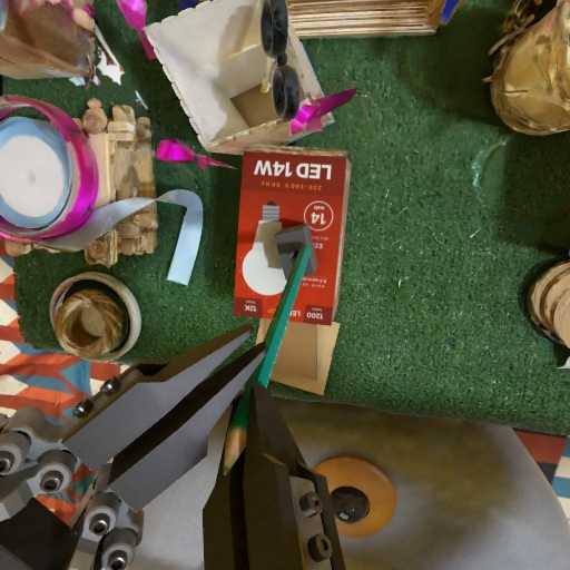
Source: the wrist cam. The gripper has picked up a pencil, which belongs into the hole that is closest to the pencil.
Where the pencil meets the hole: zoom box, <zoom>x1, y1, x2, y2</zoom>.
<zoom>260, 180, 380, 300</zoom>
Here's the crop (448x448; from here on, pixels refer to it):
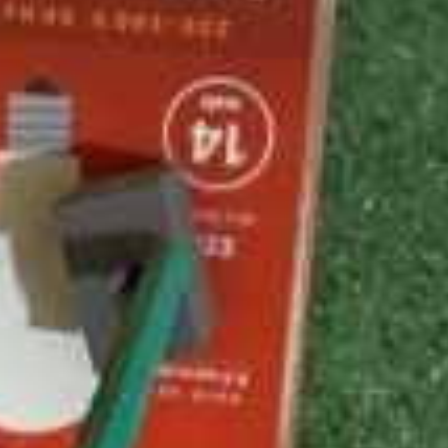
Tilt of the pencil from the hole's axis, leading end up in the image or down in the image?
Up
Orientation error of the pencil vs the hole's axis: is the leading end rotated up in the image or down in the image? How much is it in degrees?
Up, 10°
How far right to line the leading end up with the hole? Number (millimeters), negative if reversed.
-7
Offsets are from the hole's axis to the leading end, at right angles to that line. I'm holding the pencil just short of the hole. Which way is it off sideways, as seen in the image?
Right.
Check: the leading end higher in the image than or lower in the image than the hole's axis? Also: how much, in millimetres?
Higher, 7 mm
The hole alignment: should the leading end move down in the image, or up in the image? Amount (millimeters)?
Down, 7 mm
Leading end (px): (168, 262)
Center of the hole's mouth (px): (135, 293)
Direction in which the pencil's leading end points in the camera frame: [0.17, -0.42, 0.89]
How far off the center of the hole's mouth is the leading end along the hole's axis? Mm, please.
Can't tell exactly when looking along the axis: probably 0 to 17 mm. A side view would help.
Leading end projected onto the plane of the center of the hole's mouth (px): (174, 255)
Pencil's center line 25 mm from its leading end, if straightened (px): (147, 291)
